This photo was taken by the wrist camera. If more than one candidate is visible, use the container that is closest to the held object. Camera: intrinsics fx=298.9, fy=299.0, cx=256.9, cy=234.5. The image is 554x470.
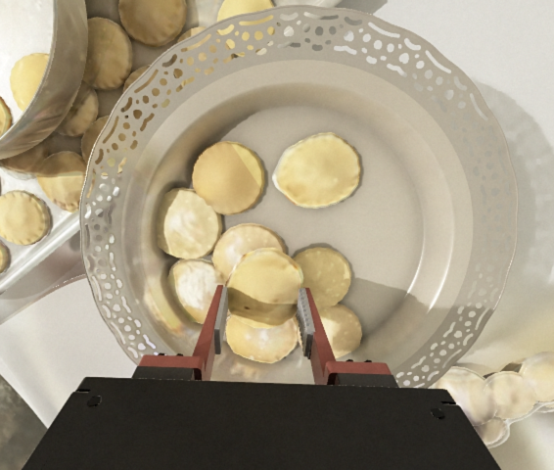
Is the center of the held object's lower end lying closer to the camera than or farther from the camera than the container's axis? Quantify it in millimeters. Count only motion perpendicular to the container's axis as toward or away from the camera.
Farther, 20.0 mm

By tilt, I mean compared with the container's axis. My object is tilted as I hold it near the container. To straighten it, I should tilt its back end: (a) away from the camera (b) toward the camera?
b

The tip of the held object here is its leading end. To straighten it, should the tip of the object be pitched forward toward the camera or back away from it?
The tip should be pitched back away from the camera.
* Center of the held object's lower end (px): x=264, y=289
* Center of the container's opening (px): x=312, y=245
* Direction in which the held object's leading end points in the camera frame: [0.01, -0.33, 0.94]
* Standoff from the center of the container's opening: 9.8 mm
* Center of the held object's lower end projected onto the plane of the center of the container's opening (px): x=264, y=283
